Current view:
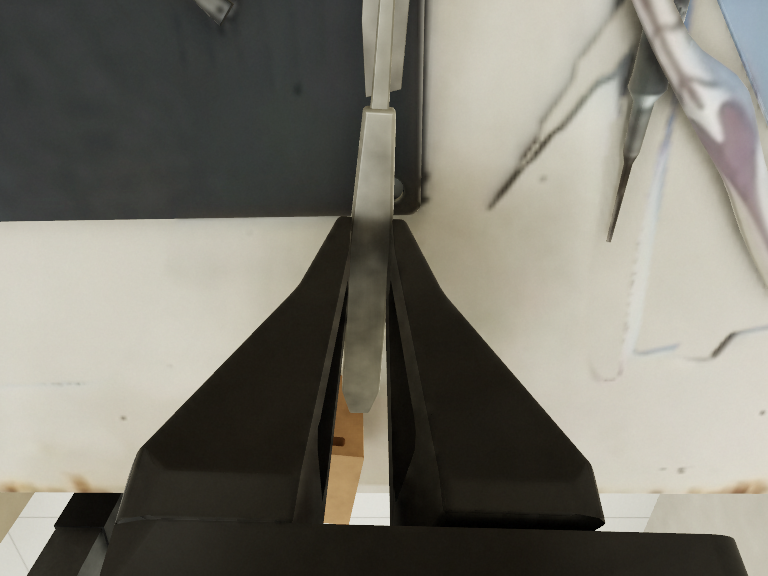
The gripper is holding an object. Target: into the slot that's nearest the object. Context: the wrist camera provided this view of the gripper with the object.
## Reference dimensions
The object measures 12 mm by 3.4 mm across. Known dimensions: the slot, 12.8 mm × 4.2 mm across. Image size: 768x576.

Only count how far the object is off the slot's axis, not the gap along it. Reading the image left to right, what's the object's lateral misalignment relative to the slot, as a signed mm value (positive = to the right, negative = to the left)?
+8.9 mm

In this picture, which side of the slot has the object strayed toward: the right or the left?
It has strayed toward the right.

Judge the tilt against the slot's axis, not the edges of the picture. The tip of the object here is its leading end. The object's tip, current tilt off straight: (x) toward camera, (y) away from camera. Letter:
y

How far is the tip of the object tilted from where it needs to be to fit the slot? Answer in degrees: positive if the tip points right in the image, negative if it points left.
+6°
